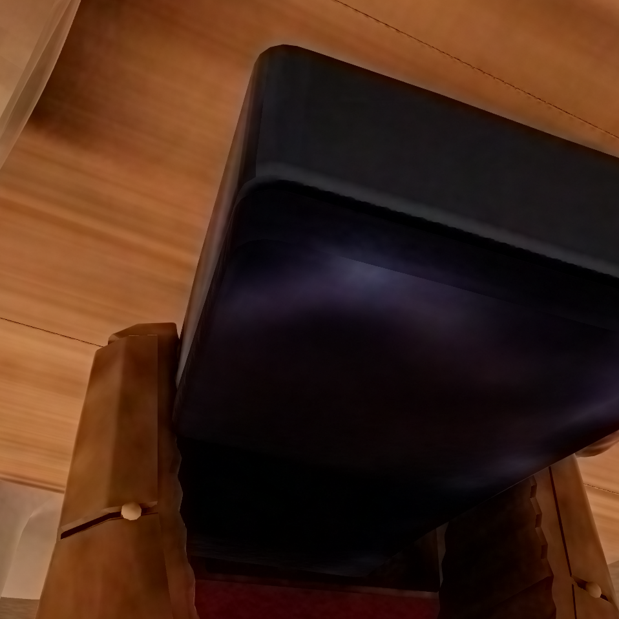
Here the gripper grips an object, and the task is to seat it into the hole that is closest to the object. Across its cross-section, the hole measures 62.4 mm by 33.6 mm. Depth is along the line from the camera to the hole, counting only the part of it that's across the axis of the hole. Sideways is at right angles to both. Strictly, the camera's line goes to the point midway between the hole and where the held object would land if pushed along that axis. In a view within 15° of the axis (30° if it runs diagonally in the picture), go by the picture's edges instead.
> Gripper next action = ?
Swing the object's rear end 8.8 degrees left and 3.0 degrees away from the camera, pivoting on its leading end. Shift the object 17.6 mm right and 7.1 mm away from the camera. Then guide it straight in.

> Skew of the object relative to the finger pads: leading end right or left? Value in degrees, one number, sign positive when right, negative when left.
+0.4
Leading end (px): [259, 508]
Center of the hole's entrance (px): [325, 521]
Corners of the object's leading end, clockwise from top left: [159, 438], [362, 472], [359, 579], [141, 549]
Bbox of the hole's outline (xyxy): [204, 454, 440, 592]
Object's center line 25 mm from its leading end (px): [284, 478]
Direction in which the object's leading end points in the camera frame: [-0.27, 0.44, 0.86]
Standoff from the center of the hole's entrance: 7.4 mm
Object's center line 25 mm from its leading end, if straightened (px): [271, 466]
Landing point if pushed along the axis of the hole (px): [256, 519]
